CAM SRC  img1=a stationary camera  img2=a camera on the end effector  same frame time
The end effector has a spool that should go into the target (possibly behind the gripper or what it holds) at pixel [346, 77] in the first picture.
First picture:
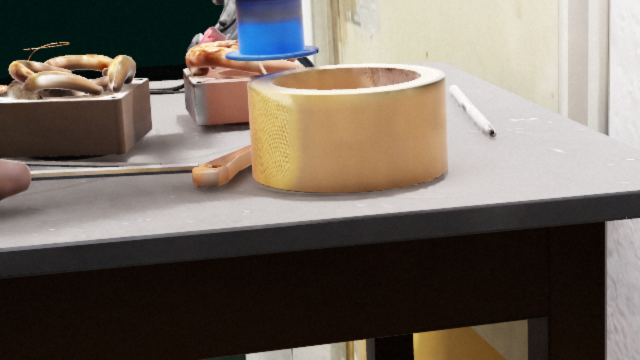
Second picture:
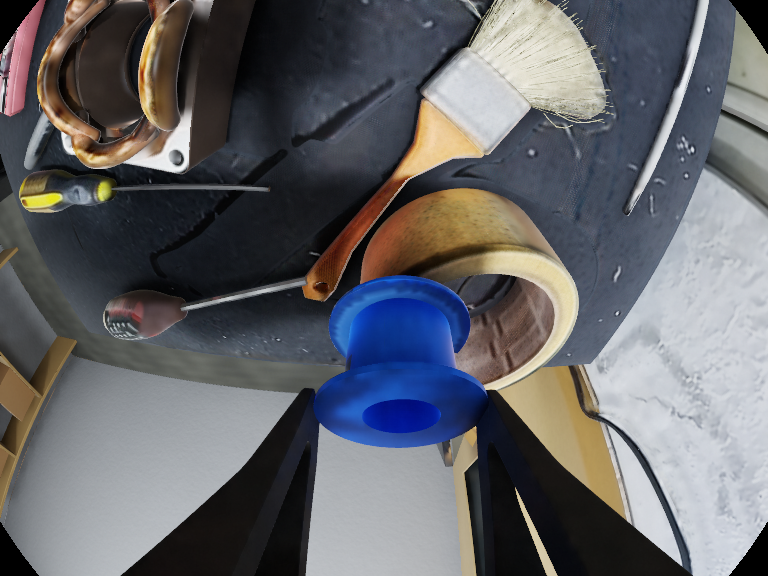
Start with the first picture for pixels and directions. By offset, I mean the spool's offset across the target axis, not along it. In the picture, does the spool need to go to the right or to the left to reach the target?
It needs to go to the right.

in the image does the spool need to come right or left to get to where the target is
right

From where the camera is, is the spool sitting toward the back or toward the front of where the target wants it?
back

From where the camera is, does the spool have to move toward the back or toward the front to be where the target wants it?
front
